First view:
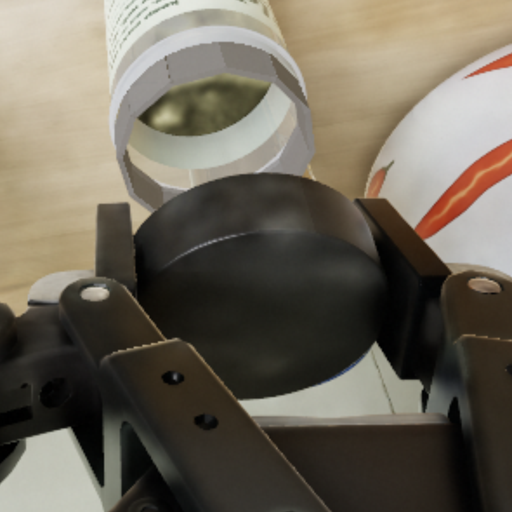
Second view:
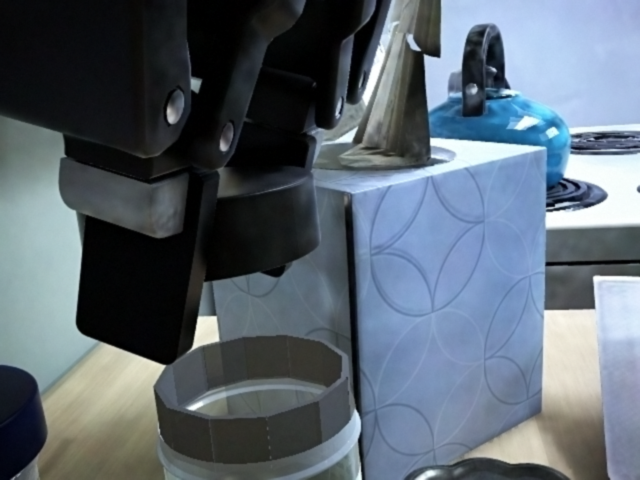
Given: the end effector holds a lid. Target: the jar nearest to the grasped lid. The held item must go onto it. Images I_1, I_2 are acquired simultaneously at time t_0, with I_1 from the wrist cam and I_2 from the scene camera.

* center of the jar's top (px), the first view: [215, 155]
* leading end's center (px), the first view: [244, 268]
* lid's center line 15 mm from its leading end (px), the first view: [256, 324]
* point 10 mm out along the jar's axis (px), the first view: [222, 182]
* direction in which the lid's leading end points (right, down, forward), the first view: [-0.01, -0.70, 0.72]
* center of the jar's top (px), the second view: [253, 370]
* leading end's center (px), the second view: [205, 251]
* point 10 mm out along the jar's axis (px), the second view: [248, 330]
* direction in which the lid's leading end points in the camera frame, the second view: [0.09, 0.97, 0.23]
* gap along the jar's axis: 29.4 mm
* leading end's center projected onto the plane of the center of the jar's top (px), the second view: [220, 373]
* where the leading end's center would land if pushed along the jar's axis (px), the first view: [223, 179]
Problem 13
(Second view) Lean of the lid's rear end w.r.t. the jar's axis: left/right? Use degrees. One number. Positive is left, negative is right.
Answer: 1
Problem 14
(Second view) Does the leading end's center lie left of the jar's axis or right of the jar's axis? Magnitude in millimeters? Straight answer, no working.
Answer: left, 7.6 mm
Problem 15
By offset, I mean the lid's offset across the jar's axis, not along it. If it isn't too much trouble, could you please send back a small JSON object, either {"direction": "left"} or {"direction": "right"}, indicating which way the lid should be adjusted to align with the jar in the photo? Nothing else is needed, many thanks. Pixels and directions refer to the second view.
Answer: {"direction": "right"}
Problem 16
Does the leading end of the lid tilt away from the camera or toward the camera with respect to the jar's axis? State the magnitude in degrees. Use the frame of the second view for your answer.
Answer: toward, 1°
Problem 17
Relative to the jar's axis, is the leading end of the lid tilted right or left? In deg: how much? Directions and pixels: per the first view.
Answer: right, 1°
